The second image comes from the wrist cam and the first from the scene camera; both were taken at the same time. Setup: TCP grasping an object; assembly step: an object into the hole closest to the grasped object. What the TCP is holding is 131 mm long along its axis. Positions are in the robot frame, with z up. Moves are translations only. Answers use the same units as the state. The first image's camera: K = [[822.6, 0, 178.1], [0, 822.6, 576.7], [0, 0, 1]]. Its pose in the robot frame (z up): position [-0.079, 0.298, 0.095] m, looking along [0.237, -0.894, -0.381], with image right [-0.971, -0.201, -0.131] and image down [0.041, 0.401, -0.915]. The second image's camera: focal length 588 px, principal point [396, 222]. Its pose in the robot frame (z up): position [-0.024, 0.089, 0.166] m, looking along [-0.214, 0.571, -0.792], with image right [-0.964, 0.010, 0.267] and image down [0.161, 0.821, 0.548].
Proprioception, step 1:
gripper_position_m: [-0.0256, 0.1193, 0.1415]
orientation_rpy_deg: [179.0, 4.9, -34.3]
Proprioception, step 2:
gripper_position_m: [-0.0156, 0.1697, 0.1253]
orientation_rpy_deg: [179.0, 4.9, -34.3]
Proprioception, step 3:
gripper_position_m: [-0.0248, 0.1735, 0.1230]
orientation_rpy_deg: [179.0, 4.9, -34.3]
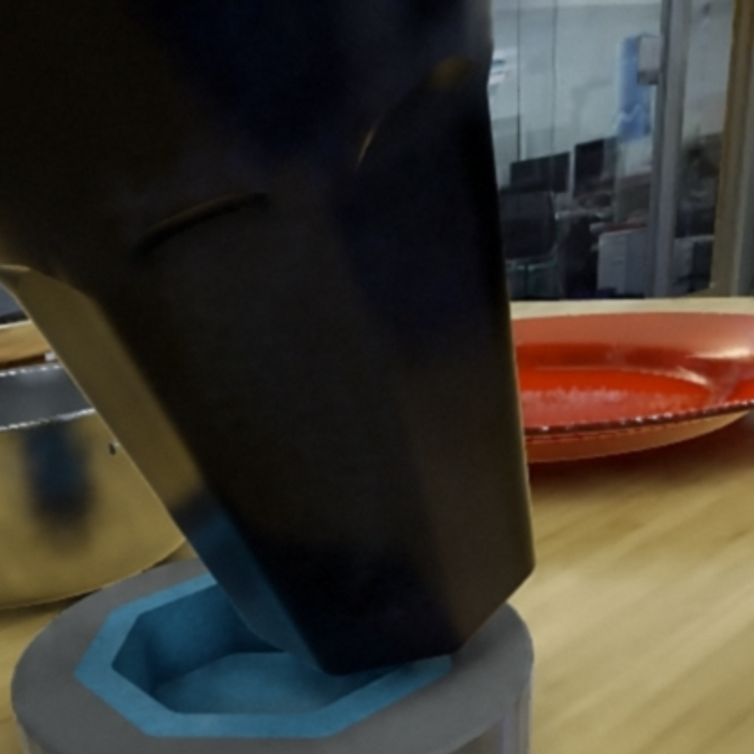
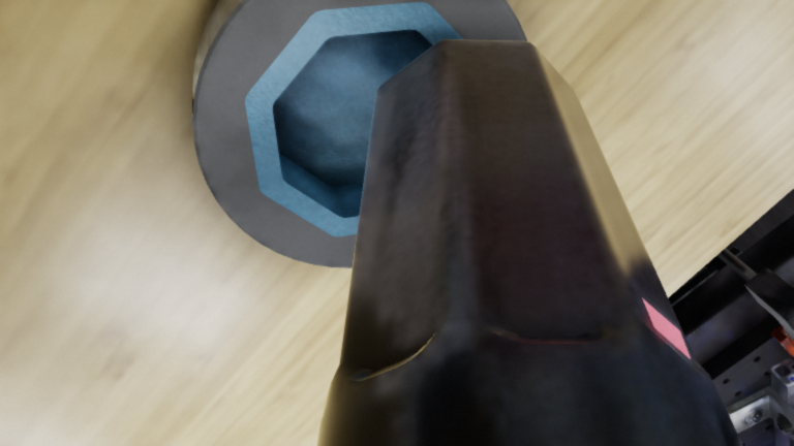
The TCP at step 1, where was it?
[-0.0256, 0.1193, 0.1415]
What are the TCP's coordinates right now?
[-0.0248, 0.1735, 0.1230]
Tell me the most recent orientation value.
[179.0, 4.9, -34.3]
